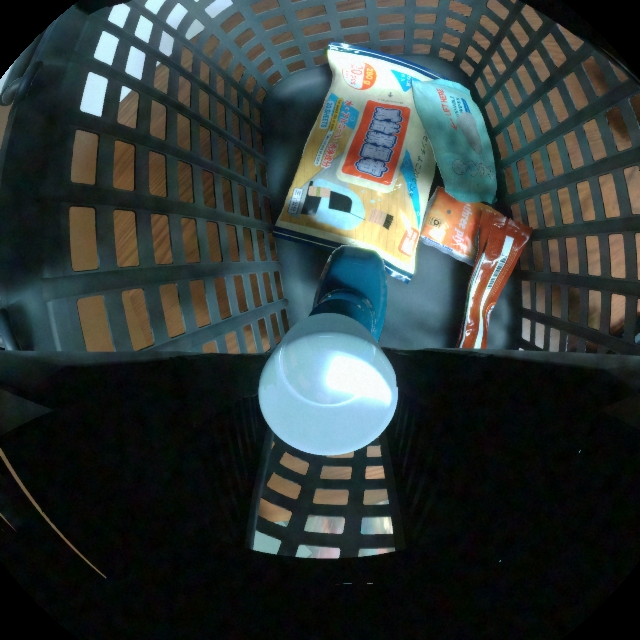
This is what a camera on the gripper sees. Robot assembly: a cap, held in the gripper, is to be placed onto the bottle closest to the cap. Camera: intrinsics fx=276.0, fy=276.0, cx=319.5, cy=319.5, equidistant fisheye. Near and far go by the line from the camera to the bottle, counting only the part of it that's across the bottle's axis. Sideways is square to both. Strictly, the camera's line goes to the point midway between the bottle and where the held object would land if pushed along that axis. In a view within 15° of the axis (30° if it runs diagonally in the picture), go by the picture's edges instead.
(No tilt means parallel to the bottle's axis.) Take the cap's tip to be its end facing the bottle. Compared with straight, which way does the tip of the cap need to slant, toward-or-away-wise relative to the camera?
Toward the camera

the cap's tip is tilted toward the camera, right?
no

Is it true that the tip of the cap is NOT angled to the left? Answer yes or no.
no

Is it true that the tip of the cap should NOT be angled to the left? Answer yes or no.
yes

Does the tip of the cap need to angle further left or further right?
Further right

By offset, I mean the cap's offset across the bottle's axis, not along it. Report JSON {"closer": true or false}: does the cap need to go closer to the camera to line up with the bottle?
{"closer": true}
